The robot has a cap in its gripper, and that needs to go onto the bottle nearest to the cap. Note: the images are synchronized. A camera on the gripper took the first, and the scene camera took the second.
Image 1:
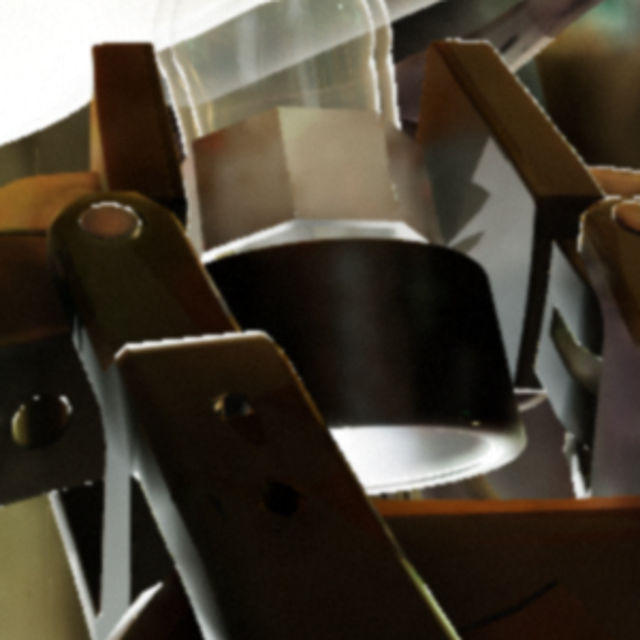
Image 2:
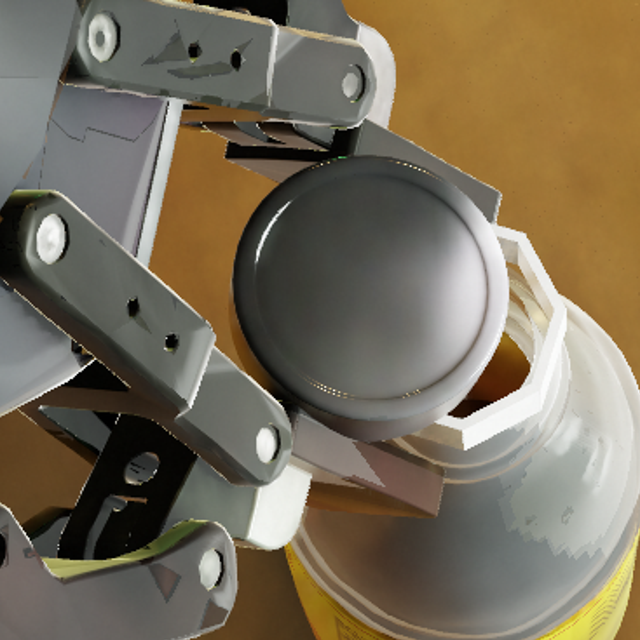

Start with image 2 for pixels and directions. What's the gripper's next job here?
Swing the cap's tail end 7.1° left, pivoting on its leading end. Move the cap 11.8 mm right. Then guide it straight on.
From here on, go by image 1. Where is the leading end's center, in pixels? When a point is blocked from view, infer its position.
(316, 291)
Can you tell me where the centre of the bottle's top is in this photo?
(315, 278)
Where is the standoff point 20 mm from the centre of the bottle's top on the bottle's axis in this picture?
(345, 460)
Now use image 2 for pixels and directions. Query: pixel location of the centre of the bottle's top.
(451, 318)
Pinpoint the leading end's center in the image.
(361, 312)
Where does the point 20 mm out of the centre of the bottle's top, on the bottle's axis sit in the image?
(448, 285)
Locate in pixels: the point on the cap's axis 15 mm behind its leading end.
(371, 289)
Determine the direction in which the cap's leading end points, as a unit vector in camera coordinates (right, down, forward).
[-0.07, 0.17, 0.98]
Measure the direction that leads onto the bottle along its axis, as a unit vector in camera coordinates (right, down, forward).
[0.05, 0.20, 0.98]
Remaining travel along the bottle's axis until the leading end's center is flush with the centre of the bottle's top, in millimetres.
6.7 mm
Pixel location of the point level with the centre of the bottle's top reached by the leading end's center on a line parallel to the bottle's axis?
(362, 322)
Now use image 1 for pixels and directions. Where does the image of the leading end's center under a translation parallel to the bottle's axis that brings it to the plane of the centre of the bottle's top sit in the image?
(306, 232)
